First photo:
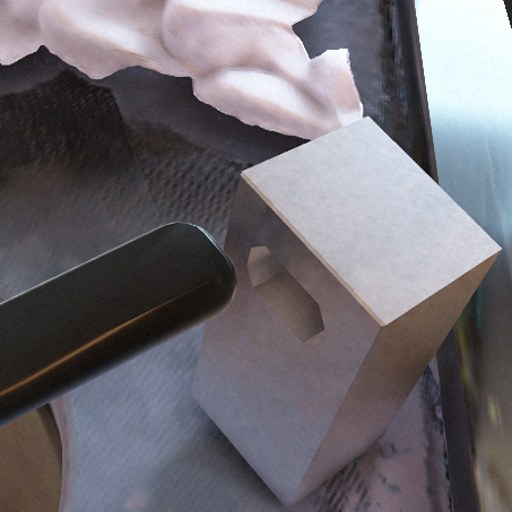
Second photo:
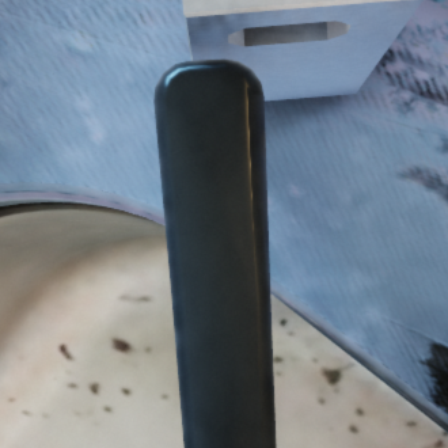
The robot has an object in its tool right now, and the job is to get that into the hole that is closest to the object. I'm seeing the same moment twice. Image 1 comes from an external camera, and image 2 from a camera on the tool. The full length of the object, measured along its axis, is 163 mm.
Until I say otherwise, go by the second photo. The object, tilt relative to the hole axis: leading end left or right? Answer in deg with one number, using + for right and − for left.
1.1
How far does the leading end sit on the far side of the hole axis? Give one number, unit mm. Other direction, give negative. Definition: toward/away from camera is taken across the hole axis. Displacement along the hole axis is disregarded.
1.3
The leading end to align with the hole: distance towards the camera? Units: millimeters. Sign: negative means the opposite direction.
1.3
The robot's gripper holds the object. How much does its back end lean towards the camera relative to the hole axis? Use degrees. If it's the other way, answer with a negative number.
-1.2
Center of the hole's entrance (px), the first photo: x=284, y=295
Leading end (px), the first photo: x=219, y=254
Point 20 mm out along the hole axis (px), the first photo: x=186, y=351
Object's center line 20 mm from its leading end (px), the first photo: x=116, y=305
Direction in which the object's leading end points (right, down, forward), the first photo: [0.68, -0.44, 0.59]
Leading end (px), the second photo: x=205, y=62
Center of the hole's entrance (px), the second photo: x=288, y=34
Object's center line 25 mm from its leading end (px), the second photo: x=215, y=217
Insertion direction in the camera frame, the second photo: [-0.08, -1.00, -0.03]
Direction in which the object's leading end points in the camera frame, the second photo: [-0.06, -1.00, -0.05]
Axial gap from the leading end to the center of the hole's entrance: 3.0 mm
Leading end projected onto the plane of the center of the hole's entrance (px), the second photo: x=204, y=43
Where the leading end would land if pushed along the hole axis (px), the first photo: x=233, y=247
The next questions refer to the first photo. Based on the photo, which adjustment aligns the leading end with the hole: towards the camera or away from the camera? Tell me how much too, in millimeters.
7.5 mm towards
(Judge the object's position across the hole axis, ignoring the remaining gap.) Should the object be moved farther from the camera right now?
No
